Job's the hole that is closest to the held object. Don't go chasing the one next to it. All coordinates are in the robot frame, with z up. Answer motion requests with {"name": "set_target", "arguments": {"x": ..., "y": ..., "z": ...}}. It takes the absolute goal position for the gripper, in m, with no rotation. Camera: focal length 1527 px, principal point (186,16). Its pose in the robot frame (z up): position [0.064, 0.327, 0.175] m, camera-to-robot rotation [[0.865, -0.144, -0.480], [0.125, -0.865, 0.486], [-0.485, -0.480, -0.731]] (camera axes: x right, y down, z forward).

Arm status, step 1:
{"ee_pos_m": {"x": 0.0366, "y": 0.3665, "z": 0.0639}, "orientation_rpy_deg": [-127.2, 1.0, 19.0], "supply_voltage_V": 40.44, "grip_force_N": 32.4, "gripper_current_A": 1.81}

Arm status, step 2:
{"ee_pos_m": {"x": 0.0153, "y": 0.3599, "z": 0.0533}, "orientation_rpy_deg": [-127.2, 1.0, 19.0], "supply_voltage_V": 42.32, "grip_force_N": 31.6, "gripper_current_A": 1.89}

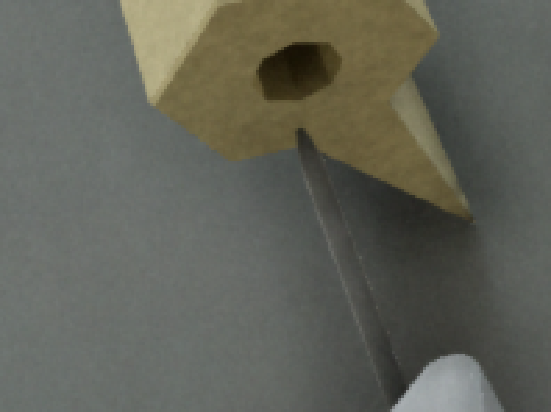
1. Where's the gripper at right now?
{"x": 0.0153, "y": 0.3599, "z": 0.0533}

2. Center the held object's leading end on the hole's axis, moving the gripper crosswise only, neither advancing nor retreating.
{"name": "set_target", "arguments": {"x": 0.0178, "y": 0.3610, "z": 0.0577}}

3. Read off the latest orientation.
[-127.2, 1.0, 19.0]
